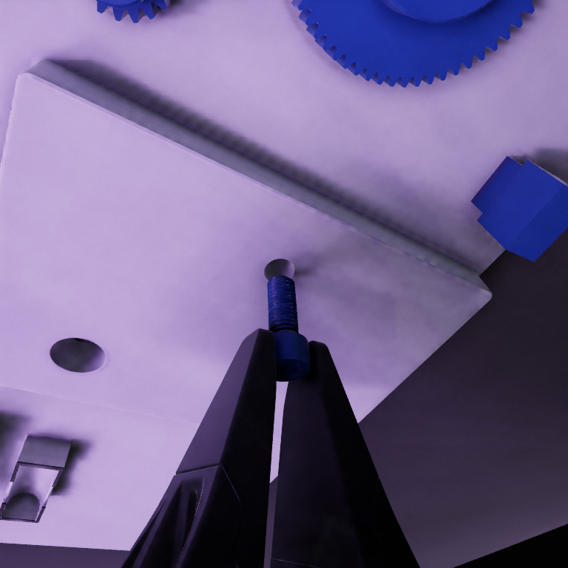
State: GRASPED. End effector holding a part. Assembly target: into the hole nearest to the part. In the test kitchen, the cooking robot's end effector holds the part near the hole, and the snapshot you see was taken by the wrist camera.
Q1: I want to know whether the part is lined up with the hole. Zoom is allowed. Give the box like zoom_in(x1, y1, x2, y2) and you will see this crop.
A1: zoom_in(200, 240, 350, 390)
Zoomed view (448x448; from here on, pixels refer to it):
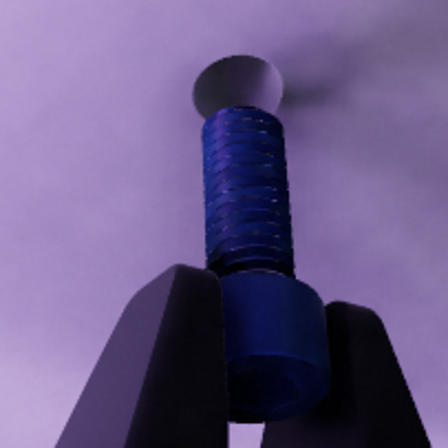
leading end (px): (242, 129)
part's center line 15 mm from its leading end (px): (250, 257)
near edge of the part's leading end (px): (236, 102)
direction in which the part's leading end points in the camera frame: [-0.06, -0.77, 0.63]
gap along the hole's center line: 5 mm
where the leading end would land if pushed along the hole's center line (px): (235, 97)
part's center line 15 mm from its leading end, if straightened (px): (262, 234)
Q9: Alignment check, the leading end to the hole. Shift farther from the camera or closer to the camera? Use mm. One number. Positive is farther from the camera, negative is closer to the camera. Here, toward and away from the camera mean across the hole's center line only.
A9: 0
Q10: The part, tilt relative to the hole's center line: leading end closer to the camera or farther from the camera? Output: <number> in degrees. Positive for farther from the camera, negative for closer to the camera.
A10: -11
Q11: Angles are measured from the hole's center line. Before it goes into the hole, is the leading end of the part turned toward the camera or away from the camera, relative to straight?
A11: toward
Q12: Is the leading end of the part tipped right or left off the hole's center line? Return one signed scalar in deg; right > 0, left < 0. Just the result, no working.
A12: 6
